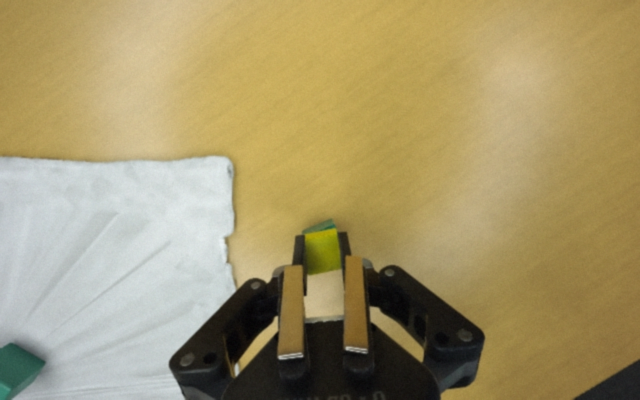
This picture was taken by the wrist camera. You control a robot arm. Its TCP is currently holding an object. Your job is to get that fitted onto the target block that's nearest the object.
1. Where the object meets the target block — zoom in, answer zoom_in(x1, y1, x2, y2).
zoom_in(270, 180, 370, 280)
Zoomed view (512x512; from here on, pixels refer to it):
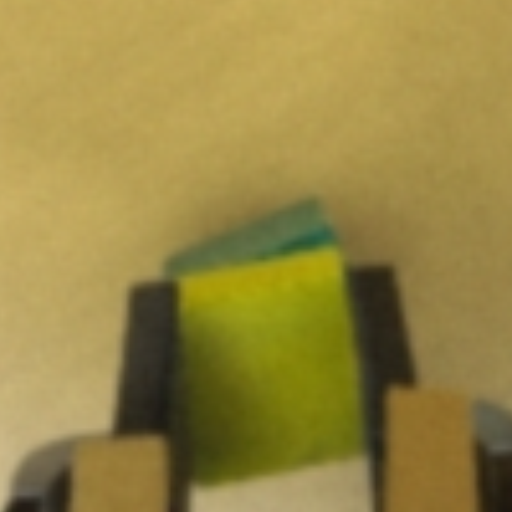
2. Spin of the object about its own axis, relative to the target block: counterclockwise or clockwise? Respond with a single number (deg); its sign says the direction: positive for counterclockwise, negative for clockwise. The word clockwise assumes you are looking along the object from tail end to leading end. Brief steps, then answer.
Across its leading end, its midline runs from (180, 366) to (354, 330)
Matched to the target block, that would run from (186, 381) to (349, 315)
So it's rolled about 11° clockwise
So: -11
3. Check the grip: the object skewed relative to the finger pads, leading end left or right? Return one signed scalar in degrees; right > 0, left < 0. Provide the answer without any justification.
-1
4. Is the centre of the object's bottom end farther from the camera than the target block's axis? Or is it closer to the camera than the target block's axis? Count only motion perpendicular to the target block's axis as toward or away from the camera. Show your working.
Leading end at (267, 348), target block at (278, 341)
Gap along the axis ≈ 19.2 mm
Pushed straight on, it lands at (261, 312)
Its miss has a component of 30.5 px closer to the camera
Scale that way ≈ 6.19 px/mm
Offset = 30.5 / 6.19 = 4.9 mm
So: Closer
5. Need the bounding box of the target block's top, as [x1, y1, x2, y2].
[157, 225, 397, 454]
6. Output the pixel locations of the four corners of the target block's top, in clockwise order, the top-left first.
(157, 298), (330, 225), (397, 383), (226, 454)
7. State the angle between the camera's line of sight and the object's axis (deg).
18
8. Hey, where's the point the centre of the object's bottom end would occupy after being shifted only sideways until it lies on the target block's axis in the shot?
(285, 378)
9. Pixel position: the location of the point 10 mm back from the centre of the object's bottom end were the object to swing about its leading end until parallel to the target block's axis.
(270, 369)
